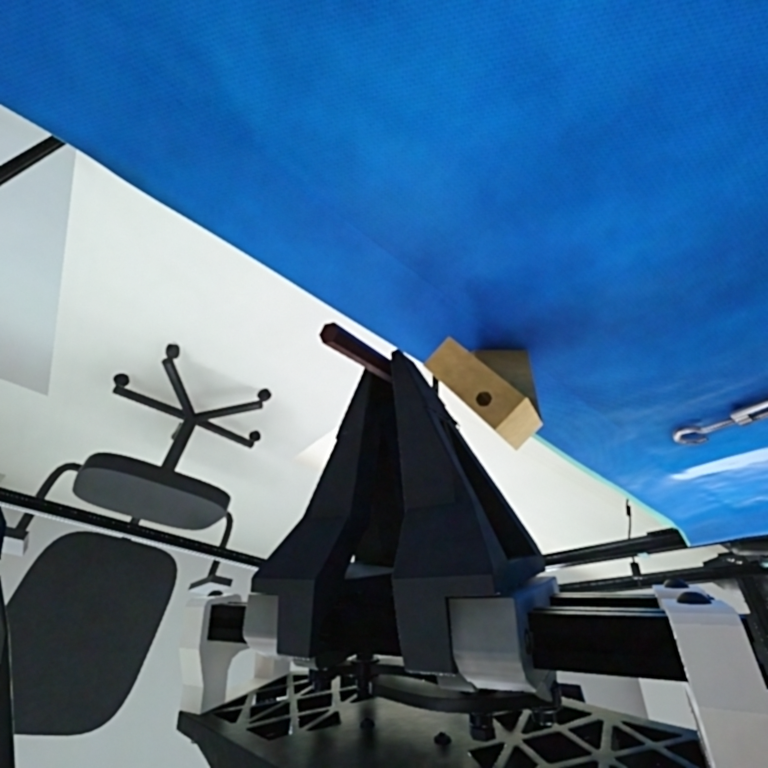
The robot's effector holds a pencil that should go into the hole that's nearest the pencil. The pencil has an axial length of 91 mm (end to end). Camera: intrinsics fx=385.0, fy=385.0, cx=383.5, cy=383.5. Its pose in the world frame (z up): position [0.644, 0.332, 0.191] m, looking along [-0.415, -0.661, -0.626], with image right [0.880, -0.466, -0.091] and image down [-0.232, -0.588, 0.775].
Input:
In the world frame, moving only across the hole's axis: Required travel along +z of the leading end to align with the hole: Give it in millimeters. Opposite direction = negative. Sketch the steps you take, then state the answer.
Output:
Move right ≈ 15.4 mm, along [1.00, -0.02, 0.06]
Move toward the bottom of the picture ≈ -4.6 mm, along [-0.07, -0.31, 0.95]
z: 15.4 × 0.06 + -4.6 × 0.95 = -3.4 mm
Answer: -3.4
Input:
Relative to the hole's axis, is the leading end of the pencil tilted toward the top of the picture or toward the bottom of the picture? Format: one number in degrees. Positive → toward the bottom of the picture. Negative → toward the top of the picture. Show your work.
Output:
Leading end at (445, 405)
50 mm back along its center line: (396, 375)
If it were straight, that would be at (400, 369)
The difference has a component of 4.8 px toward the bottom of the picture
At about 2.48 px/mm, that's 4.8 / 2.48 = 1.9 mm
Its tail end leans asin(1.9 / 50) = 2° that way, so its leading end points toward the top of the picture
Answer: -2
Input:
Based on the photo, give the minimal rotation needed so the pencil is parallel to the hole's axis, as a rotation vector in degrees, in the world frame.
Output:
[-2, 1, -2]
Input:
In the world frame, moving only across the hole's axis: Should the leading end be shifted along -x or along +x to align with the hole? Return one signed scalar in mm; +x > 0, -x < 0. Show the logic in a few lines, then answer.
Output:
Move right ≈ 15.4 mm, along [1.00, -0.02, 0.06]
Move toward the bottom of the picture ≈ -4.6 mm, along [-0.07, -0.31, 0.95]
x: 15.4 × 1.0 + -4.6 × -0.07 = 15.7 mm
Answer: 15.7
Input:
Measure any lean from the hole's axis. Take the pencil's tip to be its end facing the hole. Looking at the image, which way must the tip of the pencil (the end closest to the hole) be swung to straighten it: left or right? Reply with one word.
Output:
left
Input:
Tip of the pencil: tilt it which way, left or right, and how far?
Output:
2° to the left
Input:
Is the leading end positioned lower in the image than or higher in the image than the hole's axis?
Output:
Lower
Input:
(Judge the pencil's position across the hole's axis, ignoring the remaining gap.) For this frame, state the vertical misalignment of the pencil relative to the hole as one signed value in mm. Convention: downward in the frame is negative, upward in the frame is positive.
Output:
-4.6 mm
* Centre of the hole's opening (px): (483, 398)
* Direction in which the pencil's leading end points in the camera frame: [0.50, 0.27, 0.82]
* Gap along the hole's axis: 12.4 mm
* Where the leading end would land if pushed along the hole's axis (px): (454, 412)
